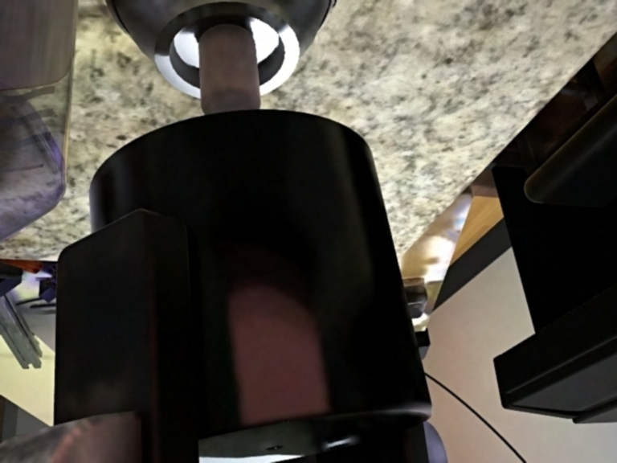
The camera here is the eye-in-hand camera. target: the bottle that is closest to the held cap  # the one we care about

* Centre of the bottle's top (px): [231, 110]
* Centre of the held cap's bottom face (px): [235, 188]
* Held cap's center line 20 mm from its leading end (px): [250, 290]
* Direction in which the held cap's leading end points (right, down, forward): [-0.17, -0.91, 0.39]
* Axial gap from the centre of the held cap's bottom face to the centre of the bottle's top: 19 mm
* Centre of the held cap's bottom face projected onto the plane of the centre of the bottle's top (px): [230, 104]
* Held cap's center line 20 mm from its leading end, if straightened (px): [242, 288]
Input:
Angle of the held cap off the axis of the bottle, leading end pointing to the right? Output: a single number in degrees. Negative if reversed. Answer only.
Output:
-4
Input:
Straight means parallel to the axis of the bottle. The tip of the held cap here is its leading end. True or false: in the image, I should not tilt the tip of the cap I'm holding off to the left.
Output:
True
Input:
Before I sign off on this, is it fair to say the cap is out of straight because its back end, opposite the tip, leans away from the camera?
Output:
Yes
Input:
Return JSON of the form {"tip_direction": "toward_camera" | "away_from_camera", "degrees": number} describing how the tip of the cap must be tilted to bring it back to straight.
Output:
{"tip_direction": "away_from_camera", "degrees": 4}
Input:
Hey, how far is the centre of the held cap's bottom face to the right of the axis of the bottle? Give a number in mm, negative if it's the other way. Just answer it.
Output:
0
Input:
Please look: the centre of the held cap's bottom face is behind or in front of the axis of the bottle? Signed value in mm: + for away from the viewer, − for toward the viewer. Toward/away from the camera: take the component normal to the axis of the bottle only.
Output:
-2
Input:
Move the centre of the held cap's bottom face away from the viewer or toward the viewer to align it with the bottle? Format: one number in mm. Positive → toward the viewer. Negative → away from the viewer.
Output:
-2
